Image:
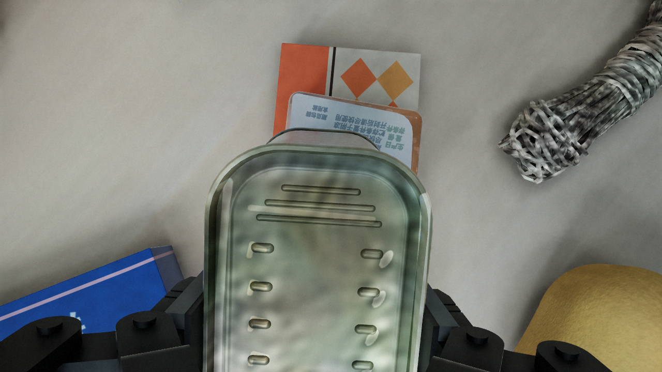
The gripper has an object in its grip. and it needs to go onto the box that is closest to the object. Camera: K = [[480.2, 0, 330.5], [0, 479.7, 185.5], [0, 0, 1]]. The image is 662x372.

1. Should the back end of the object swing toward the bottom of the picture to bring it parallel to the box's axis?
No

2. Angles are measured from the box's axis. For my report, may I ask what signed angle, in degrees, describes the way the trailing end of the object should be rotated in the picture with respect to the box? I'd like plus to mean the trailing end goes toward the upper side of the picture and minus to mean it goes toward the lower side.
+15.8°

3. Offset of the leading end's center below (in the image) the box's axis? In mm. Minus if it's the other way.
0

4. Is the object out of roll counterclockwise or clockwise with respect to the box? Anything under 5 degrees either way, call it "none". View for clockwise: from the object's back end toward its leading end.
none

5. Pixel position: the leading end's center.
x=317, y=242

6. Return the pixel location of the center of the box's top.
x=337, y=236

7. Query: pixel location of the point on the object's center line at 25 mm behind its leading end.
x=316, y=263

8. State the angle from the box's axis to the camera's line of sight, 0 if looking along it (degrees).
2.5 degrees

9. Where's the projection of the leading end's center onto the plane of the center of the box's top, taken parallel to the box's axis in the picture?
x=318, y=237
